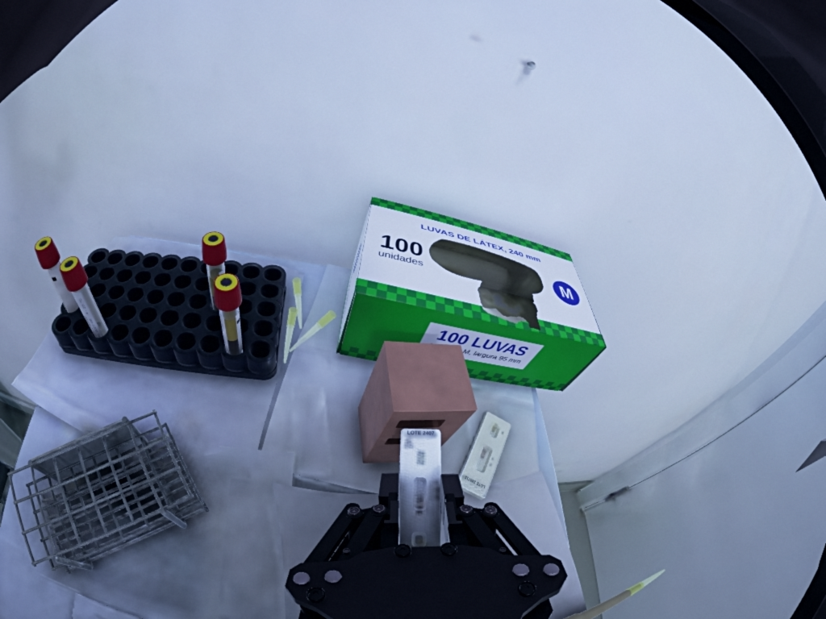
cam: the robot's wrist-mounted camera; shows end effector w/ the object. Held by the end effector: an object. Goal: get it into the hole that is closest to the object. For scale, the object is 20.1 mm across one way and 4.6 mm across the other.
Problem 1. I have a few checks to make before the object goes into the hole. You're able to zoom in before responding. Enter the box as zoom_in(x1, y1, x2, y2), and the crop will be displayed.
zoom_in(280, 370, 520, 610)
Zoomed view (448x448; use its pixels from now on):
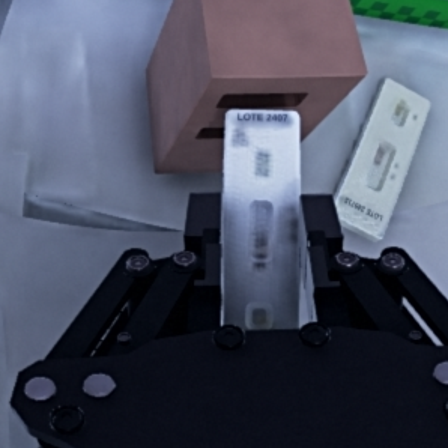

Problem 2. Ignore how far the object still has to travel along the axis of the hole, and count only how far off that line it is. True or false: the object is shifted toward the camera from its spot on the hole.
True

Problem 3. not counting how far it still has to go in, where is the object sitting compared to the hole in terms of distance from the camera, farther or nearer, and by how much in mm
nearer, 5 mm

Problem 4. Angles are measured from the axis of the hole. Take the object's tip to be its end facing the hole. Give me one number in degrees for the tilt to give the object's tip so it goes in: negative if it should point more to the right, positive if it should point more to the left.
+10°

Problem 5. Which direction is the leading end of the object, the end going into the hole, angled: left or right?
right

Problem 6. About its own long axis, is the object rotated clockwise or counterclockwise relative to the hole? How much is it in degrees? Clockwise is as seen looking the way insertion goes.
Counterclockwise, 16°

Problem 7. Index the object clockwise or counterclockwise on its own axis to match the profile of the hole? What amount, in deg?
Clockwise, 16°
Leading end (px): (262, 112)
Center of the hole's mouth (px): (262, 100)
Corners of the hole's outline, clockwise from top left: (223, 93), (310, 92), (297, 106), (214, 108)
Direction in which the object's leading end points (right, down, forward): [0.02, -0.77, 0.63]
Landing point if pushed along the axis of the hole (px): (259, 94)
